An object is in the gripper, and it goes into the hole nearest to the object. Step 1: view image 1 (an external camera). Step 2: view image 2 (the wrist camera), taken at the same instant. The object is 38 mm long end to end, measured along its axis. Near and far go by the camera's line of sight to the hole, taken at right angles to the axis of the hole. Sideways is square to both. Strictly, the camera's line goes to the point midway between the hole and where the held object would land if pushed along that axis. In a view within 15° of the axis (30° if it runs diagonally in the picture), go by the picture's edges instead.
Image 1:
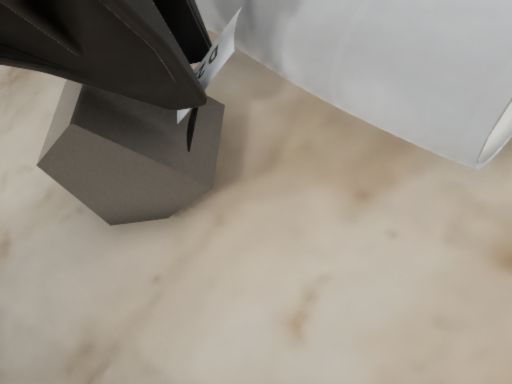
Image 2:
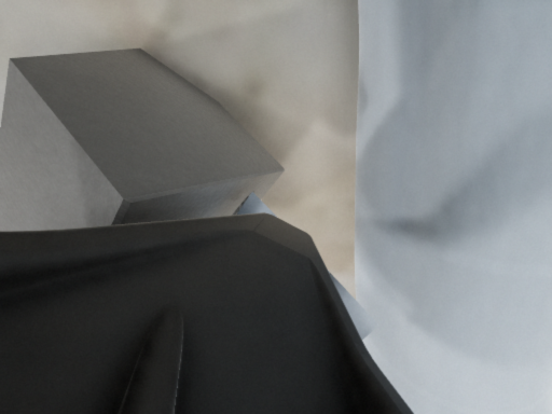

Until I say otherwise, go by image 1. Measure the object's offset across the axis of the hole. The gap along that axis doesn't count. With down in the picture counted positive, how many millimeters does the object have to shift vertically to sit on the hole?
8.3 mm
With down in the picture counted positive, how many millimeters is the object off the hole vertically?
-8.3 mm
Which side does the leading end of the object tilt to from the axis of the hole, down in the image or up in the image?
Down
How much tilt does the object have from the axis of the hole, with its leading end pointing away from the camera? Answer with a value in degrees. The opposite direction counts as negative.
2
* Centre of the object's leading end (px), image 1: (178, 102)
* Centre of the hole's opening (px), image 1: (191, 126)
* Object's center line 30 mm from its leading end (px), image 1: (222, 44)
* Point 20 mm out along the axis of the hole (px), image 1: (226, 96)
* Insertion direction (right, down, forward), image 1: [-0.61, 0.36, 0.71]
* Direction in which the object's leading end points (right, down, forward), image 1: [-0.52, 0.42, 0.75]
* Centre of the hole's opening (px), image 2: (232, 216)
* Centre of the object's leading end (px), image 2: (231, 218)
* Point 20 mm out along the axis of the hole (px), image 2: (282, 272)
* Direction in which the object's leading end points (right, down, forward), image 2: [-0.63, -0.72, 0.29]
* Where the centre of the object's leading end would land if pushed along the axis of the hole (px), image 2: (225, 211)
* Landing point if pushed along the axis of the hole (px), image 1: (174, 106)
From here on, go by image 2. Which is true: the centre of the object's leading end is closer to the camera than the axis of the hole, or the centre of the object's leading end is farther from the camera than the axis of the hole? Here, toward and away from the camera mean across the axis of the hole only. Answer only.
Closer
